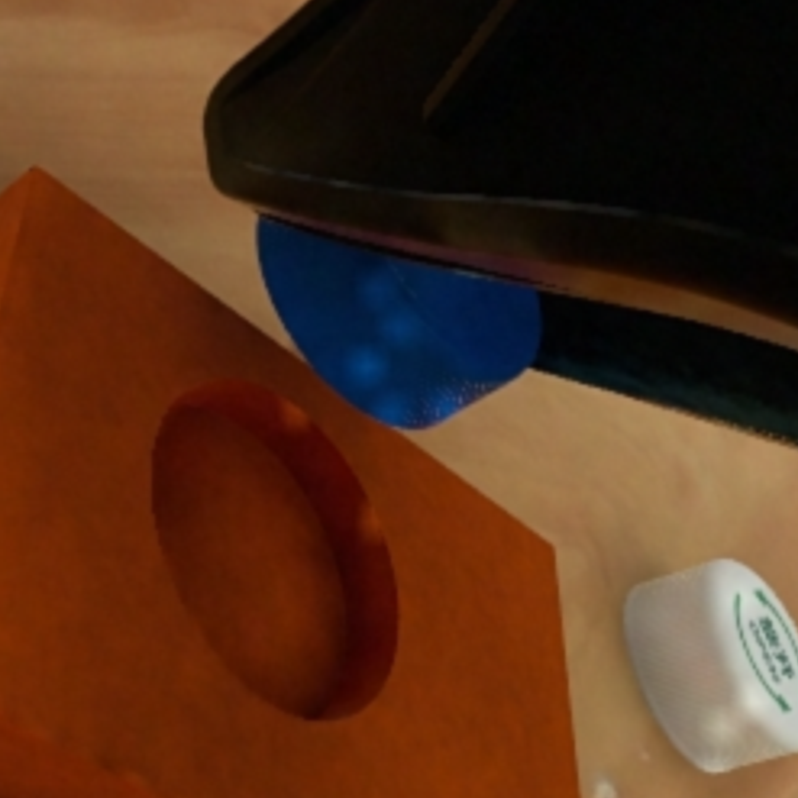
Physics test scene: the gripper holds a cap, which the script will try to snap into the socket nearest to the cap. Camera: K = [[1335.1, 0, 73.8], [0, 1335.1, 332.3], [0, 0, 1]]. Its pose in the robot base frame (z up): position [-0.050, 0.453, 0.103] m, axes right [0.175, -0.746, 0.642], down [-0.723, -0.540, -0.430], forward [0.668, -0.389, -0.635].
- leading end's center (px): x=361, y=300
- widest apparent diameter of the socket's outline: 366 px
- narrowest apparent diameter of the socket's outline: 212 px
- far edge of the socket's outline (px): x=363, y=489
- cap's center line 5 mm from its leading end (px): x=397, y=277
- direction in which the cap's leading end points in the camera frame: [-0.59, 0.46, 0.66]
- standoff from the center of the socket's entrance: 12.5 mm
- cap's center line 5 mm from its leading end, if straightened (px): x=399, y=278
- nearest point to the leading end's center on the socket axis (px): x=379, y=497
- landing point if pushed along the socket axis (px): x=275, y=349

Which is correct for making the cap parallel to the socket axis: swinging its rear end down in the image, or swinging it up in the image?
down

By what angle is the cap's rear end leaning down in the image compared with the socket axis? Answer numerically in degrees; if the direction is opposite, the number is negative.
-2.8

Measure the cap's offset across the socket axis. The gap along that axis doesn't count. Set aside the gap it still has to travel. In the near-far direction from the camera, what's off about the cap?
It's too far from the camera.

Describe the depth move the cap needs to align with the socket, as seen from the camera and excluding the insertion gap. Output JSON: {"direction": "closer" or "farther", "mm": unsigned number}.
{"direction": "closer", "mm": 15.6}

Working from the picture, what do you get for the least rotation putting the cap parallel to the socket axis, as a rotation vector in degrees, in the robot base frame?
[4, 0, 0]

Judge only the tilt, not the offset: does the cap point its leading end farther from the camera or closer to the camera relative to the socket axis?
farther

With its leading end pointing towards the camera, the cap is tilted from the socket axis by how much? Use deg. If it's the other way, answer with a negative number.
-2.8

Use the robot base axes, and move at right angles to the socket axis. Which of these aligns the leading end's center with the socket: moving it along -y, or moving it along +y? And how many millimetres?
3.7 mm -y

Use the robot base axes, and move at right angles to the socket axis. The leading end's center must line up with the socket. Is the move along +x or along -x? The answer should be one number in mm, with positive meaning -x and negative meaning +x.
23.7

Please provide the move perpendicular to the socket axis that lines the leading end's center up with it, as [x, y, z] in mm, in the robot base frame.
[-23.7, -3.7, 0.0]

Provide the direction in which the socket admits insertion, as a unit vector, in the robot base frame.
[0.00, 0.00, -1.00]
